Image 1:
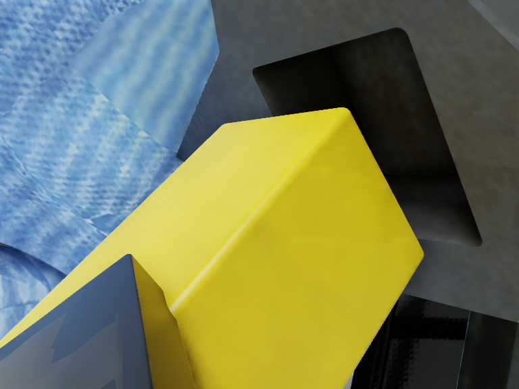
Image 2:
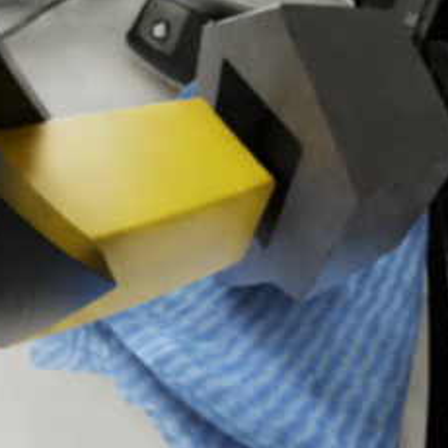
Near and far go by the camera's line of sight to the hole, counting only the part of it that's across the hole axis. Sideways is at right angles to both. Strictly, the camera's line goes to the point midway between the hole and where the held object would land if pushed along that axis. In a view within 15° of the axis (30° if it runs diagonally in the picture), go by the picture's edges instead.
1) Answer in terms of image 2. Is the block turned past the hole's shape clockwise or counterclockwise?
clockwise
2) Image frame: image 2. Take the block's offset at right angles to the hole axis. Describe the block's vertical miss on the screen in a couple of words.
Too far down
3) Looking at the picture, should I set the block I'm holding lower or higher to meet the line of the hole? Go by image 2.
higher
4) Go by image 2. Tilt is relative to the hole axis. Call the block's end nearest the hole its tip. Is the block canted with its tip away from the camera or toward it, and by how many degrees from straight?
Tip away from the camera, 9°
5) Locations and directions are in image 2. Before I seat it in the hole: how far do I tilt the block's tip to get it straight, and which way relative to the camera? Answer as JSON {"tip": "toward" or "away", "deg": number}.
{"tip": "toward", "deg": 9}
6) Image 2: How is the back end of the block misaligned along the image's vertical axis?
Tilted down
